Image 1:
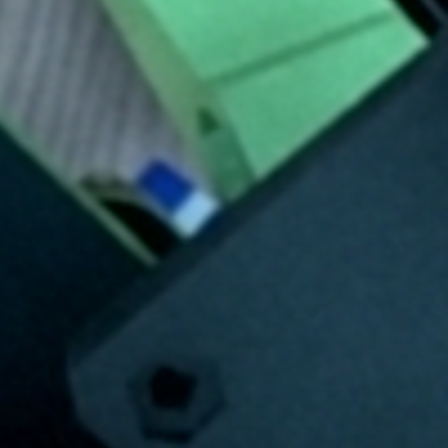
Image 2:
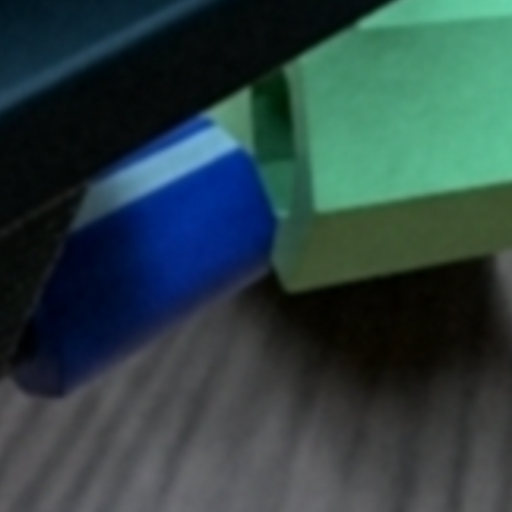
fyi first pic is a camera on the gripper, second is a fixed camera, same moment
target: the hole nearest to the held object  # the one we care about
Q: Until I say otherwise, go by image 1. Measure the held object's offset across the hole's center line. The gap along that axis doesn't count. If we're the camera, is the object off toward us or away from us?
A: away from us

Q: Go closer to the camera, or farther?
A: Closer.

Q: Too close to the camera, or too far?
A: Too far.

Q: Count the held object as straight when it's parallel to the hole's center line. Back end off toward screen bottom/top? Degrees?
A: Toward screen bottom, 25°

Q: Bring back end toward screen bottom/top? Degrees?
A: Toward screen top, 25°

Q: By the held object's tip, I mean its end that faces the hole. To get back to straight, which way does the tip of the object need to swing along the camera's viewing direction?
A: Away from the camera

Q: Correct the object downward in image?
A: No
